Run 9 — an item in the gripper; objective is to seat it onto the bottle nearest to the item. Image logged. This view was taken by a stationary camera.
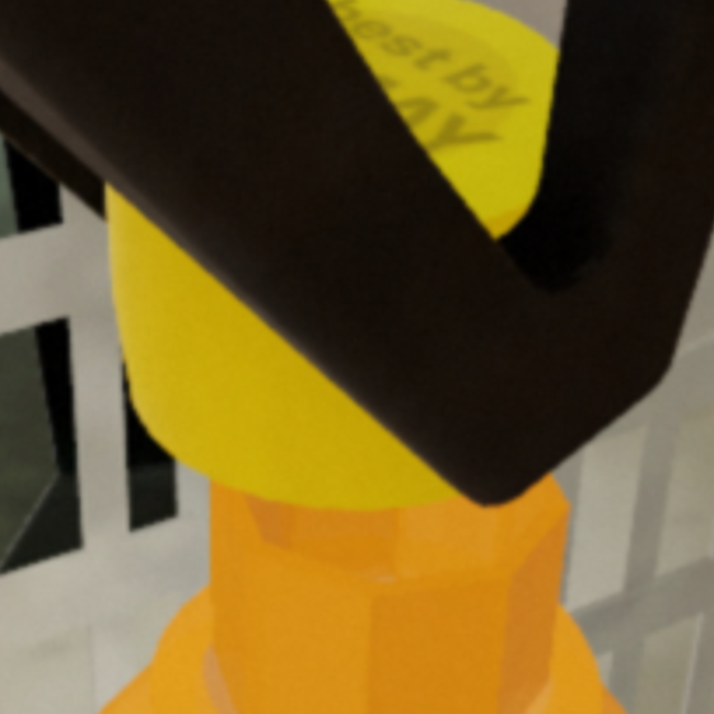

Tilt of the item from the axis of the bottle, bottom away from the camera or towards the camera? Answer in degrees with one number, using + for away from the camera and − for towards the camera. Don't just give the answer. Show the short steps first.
Bottom at x=358, y=371
10 mm back along its center line: x=355, y=226
If it were straight, that would be at x=364, y=223
The difference has a component of 3.1 px towards the camera
At about 8.44 px/mm, that's 3.1 / 8.44 = 0.4 mm
Its top leans asin(0.4 / 10) = 2° that way, so its bottom points away from the camera
Final answer: 2

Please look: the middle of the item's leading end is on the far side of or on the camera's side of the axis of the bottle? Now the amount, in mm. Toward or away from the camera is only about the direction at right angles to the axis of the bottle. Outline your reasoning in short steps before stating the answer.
Bottom at x=358, y=371, bottle at x=390, y=486
Gap along the axis ≈ 9.1 mm
Pushed straight on, it lands at x=353, y=493
Its miss has a component of 9.3 px towards the camera
Scale that way ≈ 9.04 px/mm
Offset = 9.3 / 9.04 = 1.0 mm
Final answer: camera's side, 1.0 mm

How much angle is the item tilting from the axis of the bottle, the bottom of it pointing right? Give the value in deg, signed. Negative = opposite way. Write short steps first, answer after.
Bottom at x=358, y=371
10 mm back along its center line: x=355, y=226
If it were straight, that would be at x=364, y=223
The difference has a component of 8.3 px left
At about 17.35 px/mm, that's 8.3 / 17.35 = 0.5 mm
Its top leans asin(0.5 / 10) = 3° that way, so its bottom points right
Final answer: 3

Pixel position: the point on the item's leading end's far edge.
x=364, y=250

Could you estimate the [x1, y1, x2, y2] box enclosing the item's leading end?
[129, 251, 583, 510]

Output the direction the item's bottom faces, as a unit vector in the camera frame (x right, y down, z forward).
[-0.06, 0.72, 0.69]

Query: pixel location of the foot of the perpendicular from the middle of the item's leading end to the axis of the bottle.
x=397, y=364

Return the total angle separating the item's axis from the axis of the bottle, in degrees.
3 degrees
